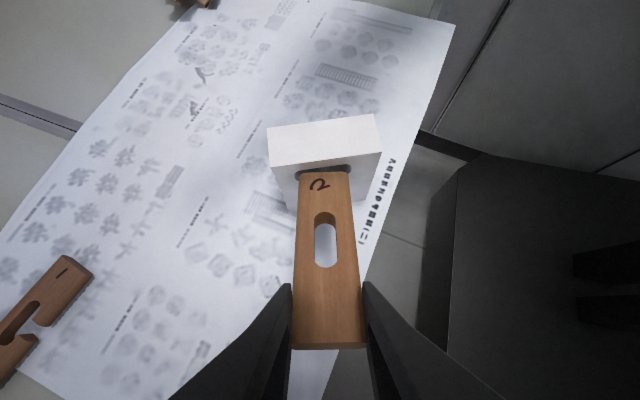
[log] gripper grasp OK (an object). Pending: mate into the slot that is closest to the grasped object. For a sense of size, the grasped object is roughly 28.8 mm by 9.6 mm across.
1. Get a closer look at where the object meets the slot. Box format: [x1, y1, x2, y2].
[220, 120, 500, 400]
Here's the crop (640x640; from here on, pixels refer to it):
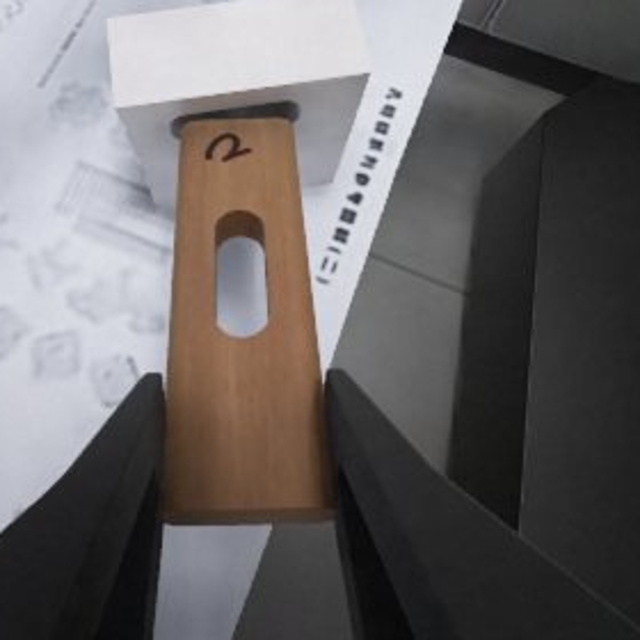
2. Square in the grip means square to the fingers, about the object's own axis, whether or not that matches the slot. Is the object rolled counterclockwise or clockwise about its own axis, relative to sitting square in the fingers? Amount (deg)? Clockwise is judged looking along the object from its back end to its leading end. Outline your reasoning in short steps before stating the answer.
Across its leading end, its midline runs from [180, 134] to [293, 131]
Square in the fingers, that would run from [180, 134] to [293, 131]
So it's rolled about 0°
Answer: 0 degrees
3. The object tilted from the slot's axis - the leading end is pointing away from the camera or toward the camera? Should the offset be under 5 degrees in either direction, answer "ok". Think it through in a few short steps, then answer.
If it were straight, the object would be seen about 64° from end-on
It's seen about 44° from end-on
Its back end leans 64 - 44 = 20° toward the camera, so its leading end points away from the camera
Answer: away
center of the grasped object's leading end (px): [236, 133]
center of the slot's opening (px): [235, 121]
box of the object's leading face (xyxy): [180, 117, 293, 147]
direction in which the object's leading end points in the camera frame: [-0.01, -0.75, 0.67]
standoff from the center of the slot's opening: 3.5 mm
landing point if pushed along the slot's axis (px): [234, 120]
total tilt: 22 degrees
